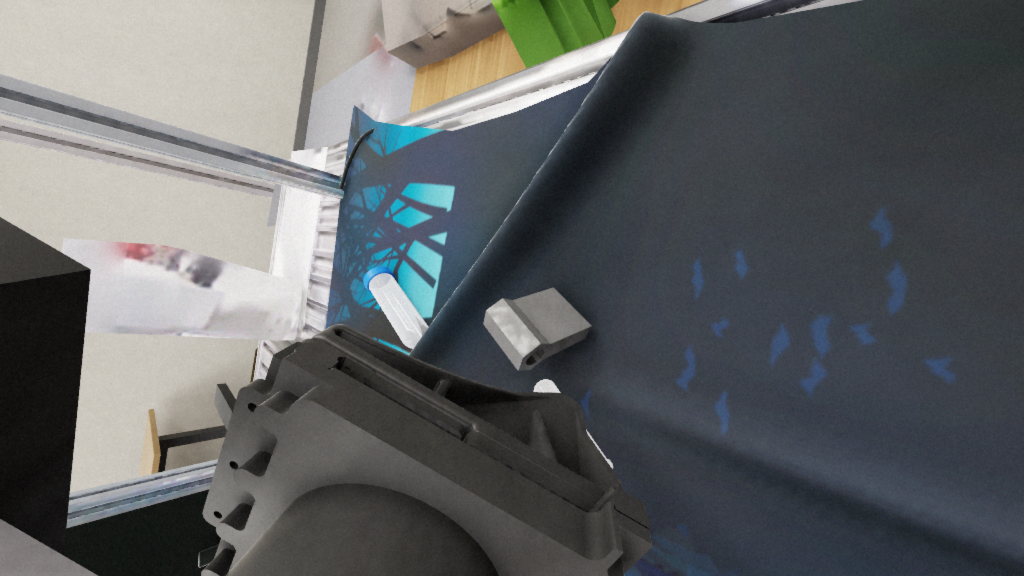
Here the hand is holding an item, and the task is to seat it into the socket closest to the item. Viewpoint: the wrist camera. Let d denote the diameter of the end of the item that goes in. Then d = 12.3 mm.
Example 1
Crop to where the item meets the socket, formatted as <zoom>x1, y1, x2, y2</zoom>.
<zoom>480, 320, 580, 420</zoom>
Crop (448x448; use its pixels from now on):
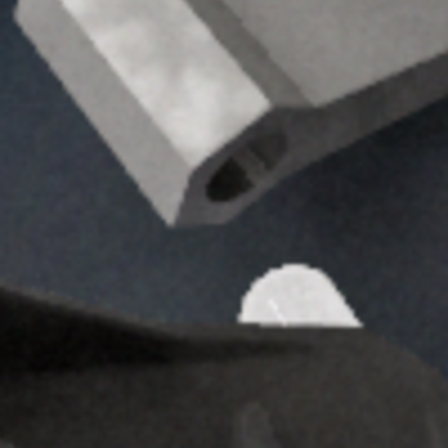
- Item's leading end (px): (270, 284)
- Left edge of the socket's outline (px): (207, 200)
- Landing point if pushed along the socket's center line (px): (206, 200)

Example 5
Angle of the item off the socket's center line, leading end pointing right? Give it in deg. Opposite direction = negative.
3
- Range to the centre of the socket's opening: 19.8 cm

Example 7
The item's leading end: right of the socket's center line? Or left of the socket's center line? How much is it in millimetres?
Left, 6.8 mm

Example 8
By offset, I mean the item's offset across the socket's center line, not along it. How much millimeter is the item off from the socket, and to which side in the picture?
6.8 mm to the left
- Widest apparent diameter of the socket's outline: 102 px
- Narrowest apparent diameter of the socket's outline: 39 px
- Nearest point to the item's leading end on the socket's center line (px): (313, 249)
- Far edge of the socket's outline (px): (259, 182)

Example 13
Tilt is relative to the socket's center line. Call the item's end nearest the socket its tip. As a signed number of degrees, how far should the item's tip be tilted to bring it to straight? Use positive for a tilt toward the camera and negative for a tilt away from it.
+15°

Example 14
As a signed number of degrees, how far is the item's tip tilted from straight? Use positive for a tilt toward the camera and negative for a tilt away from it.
-15°
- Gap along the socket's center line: 13.7 mm
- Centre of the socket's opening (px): (247, 167)
